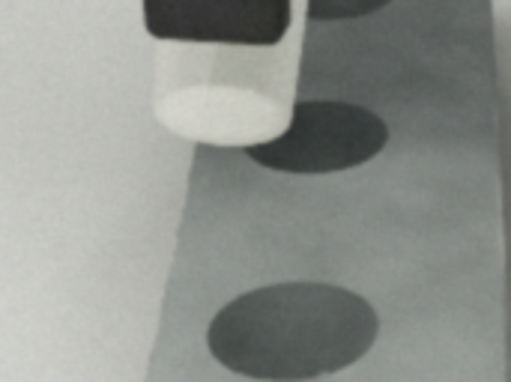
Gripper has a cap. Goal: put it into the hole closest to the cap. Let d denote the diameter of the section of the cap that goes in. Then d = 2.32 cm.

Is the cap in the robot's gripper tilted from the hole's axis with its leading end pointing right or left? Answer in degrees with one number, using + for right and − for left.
-10
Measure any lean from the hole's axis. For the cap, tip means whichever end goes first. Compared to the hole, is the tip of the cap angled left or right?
Left.
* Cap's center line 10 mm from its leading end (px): [227, 64]
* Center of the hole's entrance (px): [315, 136]
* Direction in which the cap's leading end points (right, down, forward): [-0.20, 0.88, 0.44]
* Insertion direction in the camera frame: [-0.06, 0.84, 0.54]
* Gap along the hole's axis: 4.4 mm
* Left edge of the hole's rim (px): [241, 141]
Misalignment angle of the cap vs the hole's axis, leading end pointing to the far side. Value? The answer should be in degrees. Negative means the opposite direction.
-4
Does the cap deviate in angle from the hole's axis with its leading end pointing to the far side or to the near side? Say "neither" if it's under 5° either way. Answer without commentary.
neither
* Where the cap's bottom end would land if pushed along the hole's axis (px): [224, 140]
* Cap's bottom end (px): [222, 117]
